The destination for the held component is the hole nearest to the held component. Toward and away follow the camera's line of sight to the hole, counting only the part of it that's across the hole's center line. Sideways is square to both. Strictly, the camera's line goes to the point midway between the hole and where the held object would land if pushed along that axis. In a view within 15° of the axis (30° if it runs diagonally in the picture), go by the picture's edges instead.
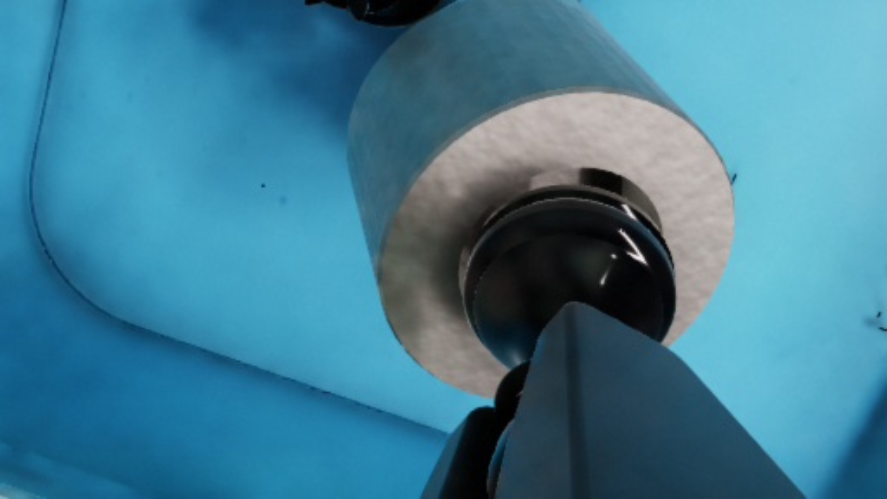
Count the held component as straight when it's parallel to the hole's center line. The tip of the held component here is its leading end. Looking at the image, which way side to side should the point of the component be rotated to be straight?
Left

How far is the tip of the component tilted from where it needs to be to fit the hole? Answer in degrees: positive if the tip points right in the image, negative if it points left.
+17.7°

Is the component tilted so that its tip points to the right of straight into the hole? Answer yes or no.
yes

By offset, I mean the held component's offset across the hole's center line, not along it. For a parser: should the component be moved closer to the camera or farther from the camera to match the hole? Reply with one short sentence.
It should be moved farther from the camera.

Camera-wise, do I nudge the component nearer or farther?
farther
